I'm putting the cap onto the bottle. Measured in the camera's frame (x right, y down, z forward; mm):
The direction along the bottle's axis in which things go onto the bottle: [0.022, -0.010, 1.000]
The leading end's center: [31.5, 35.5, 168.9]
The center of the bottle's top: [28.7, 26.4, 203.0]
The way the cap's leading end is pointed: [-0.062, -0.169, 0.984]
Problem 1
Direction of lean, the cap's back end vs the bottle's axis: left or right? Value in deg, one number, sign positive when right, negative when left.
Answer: 5

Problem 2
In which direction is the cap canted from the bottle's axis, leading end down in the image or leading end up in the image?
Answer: Up

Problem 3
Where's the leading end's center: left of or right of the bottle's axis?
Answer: Right

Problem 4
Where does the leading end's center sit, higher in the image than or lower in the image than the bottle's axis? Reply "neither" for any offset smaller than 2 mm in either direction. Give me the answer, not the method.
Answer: Lower
